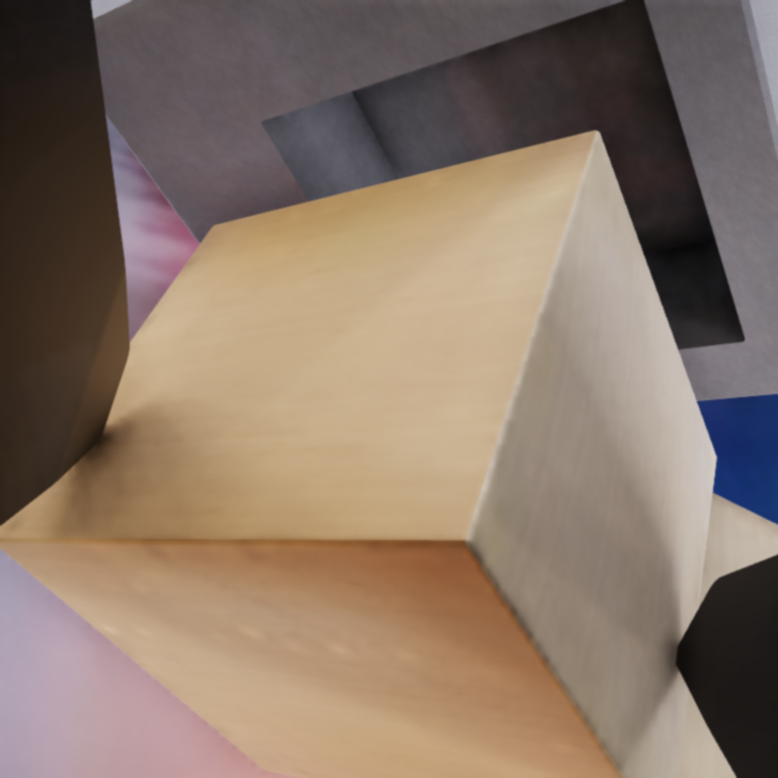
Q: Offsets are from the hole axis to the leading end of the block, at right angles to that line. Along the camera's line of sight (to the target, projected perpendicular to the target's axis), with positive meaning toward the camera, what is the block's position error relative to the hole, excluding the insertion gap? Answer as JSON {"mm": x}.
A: {"mm": -5}

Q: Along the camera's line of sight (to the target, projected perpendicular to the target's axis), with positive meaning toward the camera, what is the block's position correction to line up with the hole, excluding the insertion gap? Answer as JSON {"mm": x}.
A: {"mm": 5}
